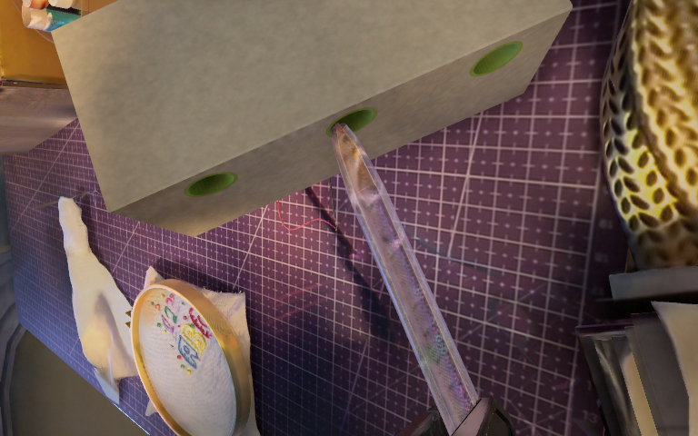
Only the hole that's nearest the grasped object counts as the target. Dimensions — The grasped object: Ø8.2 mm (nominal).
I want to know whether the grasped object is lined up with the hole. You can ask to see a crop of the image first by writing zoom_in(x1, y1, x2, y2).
zoom_in(220, 40, 450, 270)
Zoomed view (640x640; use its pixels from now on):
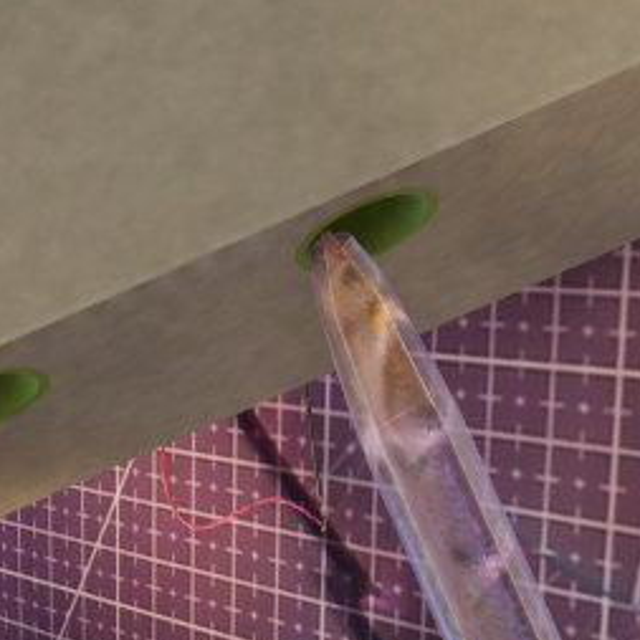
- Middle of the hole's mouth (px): [366, 231]
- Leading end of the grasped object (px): [324, 231]
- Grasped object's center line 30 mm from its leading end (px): [472, 572]
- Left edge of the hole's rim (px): [307, 258]
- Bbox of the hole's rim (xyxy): [306, 194, 427, 265]
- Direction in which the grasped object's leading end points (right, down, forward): [-0.38, -0.90, 0.19]
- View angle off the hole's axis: 69 deg
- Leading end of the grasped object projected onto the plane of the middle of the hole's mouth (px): [314, 207]
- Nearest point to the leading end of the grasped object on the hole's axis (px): [376, 253]
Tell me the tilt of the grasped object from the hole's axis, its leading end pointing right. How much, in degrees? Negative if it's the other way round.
0
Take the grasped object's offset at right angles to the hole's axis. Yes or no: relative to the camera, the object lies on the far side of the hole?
No
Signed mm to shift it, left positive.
-3.3 mm
